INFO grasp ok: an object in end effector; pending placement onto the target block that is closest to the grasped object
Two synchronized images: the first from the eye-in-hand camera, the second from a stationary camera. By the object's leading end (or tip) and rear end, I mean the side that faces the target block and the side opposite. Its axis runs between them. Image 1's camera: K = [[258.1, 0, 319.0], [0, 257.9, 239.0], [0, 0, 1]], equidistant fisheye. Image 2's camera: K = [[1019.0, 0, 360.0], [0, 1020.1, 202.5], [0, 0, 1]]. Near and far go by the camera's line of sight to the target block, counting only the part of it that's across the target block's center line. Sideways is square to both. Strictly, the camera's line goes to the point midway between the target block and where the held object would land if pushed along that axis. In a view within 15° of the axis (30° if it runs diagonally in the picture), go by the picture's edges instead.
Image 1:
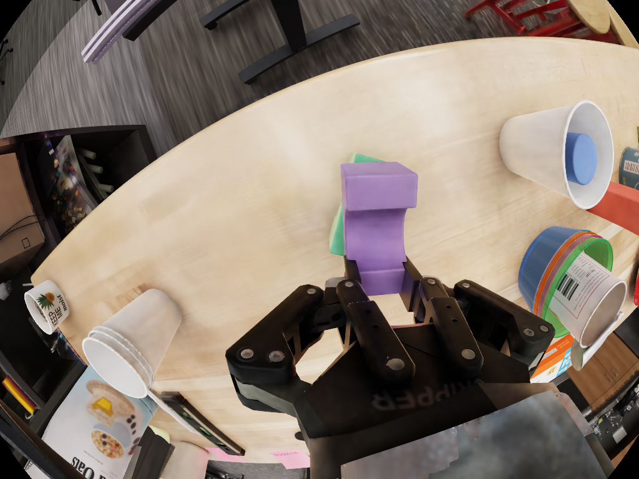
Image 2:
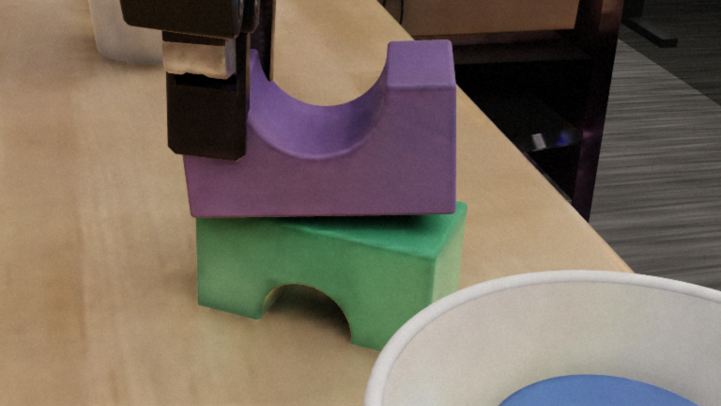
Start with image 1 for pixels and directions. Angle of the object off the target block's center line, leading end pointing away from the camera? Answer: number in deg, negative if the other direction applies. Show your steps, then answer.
Leading end at [370, 216]
30 mm back along its center line: [378, 235]
If it were straight, that would be at [378, 231]
The difference has a component of 4.1 px further from the camera
At about 1.6 px/mm, that's 4.1 / 1.6 = 2.6 mm
Its rear end leans asin(2.6 / 30) = 5° that way, so its leading end points nearer to the camera
So: -5
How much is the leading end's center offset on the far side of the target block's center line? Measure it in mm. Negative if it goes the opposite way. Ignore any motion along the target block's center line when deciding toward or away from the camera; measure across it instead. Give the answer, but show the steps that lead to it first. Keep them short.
Image 1: leading end at [370, 216], target block at [367, 212]
Image 2: leading end at [326, 187], target block at [333, 201]
Let g be the gap along the axis, d the offset away from image 1's camera, and s the offset to the right in image 1
s ≈ -0.4 mm
In image 1 it looks 3.5 mm out along the axis: 0.3 g + 0.95 d = 3.5
In image 2 it looks 4.1 mm out along the axis: 0.89 g - 0.2 d - 0.41 s = 4.1
Solving: g = 4.9 mm, d = 2.1 mm
So: 2.1
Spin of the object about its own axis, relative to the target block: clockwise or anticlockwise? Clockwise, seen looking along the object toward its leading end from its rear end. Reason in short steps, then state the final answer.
Across its leading end, its midline runs from [342, 218] to [396, 215]
Matched to the target block, that would run from [343, 210] to [394, 222]
So it's rolled about 17° anticlockwise
So: Anticlockwise
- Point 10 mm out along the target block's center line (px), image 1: [370, 215]
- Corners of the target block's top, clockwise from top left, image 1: [356, 152], [407, 168], [376, 264], [329, 253]
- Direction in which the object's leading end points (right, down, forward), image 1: [0.01, -0.44, 0.90]
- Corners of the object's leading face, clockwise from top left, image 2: [212, 162], [451, 158], [456, 216], [189, 219]
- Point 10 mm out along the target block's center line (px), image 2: [334, 171]
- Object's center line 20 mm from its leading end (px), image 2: [323, 125]
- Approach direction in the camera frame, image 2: [-0.05, 0.89, 0.46]
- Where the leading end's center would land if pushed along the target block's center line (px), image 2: [326, 202]
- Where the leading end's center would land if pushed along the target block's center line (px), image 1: [368, 214]
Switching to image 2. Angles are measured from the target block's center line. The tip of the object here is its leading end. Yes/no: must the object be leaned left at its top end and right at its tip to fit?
no
